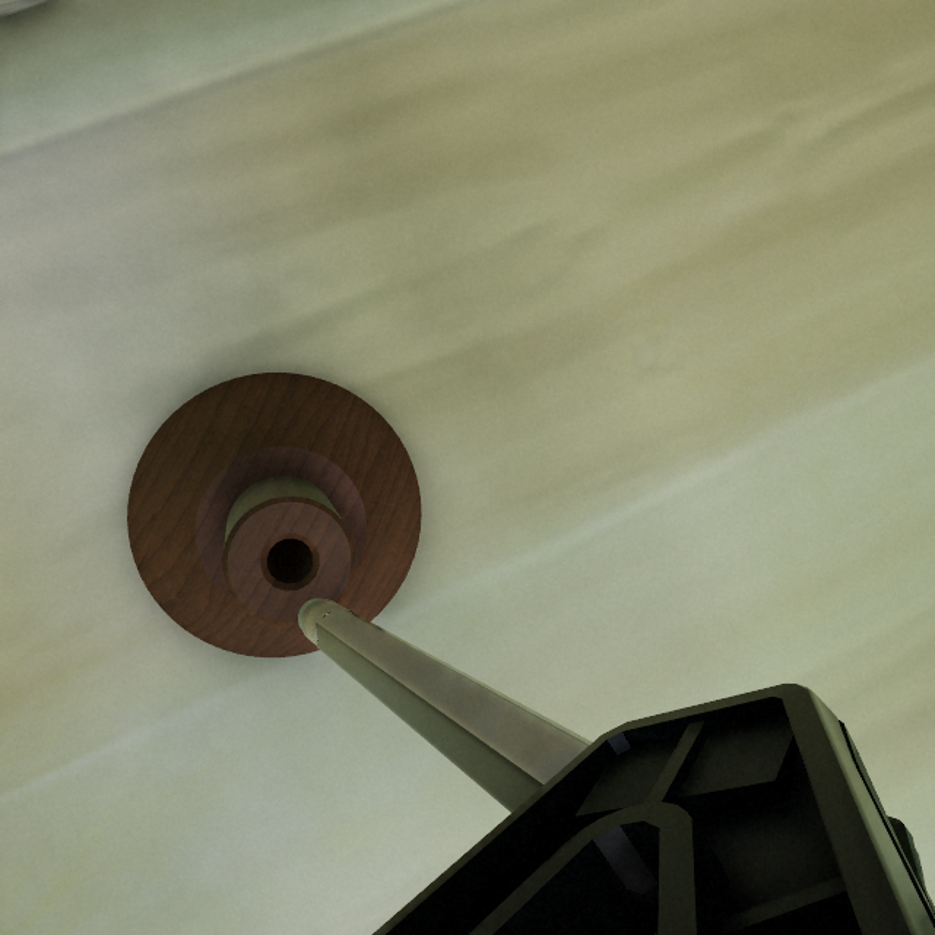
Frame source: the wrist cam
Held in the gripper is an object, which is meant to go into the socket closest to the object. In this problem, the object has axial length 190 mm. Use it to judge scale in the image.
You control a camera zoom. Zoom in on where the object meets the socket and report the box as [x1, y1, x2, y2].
[210, 530, 440, 760]
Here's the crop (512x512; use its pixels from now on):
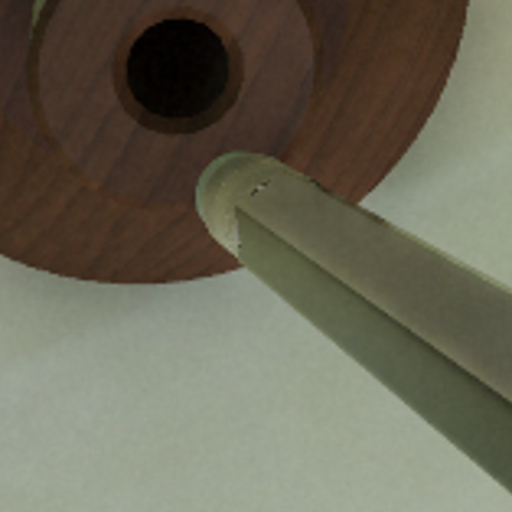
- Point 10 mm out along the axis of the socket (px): (184, 95)
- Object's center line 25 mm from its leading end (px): (301, 237)
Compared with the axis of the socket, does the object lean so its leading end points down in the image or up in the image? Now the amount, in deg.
7° down
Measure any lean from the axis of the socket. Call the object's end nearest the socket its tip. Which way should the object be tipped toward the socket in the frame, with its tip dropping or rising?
rising
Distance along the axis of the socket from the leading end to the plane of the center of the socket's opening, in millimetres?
Unclear from nearly end-on: about 10 to 29 mm. A side view would settle it.
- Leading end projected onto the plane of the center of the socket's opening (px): (218, 131)
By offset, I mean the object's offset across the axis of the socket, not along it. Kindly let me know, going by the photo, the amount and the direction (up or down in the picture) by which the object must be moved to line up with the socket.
Up, 5.6 mm
